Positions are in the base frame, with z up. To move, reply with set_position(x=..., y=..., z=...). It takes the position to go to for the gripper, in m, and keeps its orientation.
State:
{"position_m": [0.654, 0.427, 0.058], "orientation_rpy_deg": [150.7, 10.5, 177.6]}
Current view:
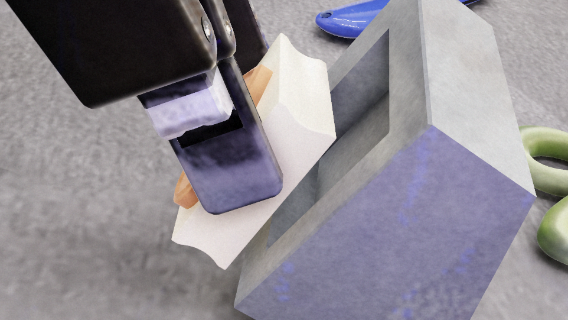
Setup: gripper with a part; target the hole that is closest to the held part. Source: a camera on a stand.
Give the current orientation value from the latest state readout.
[150.7, 10.5, 177.6]
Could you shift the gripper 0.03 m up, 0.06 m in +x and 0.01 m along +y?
set_position(x=0.714, y=0.437, z=0.088)
